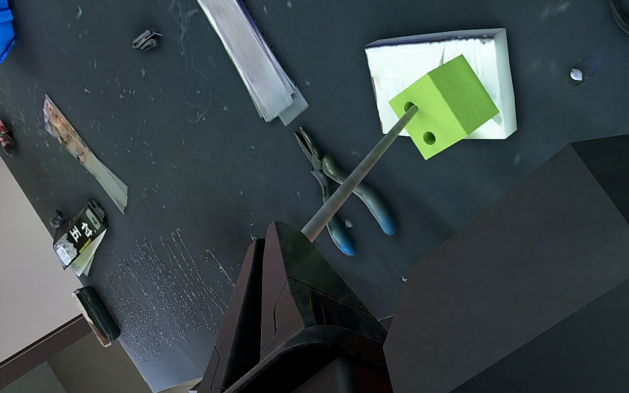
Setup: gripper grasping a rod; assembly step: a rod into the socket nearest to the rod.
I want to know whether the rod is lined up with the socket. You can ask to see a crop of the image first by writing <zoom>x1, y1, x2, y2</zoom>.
<zoom>360, 50, 460, 150</zoom>
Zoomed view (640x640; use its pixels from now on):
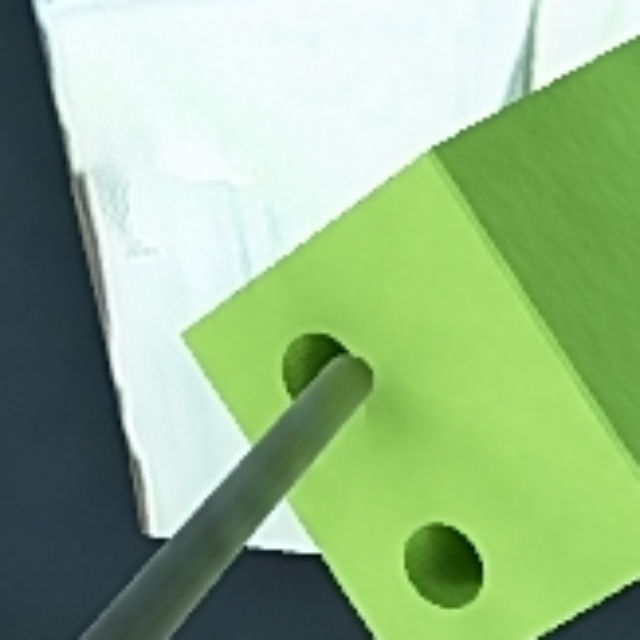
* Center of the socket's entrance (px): x=321, y=377
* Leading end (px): x=348, y=379
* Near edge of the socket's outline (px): x=353, y=357
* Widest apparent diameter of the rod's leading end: 52 px
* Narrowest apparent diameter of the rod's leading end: 51 px
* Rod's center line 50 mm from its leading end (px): x=250, y=496
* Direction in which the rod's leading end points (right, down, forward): [0.32, -0.33, 0.89]
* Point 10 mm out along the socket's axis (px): x=265, y=410
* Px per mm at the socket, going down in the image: 10.2
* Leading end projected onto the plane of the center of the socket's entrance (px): x=365, y=369
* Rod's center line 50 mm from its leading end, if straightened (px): x=48, y=560
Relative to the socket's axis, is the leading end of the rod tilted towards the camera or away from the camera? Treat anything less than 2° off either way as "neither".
Away
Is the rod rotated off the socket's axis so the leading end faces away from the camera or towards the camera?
Away
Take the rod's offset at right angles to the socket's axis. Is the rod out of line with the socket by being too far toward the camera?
Yes
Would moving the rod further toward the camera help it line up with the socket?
No
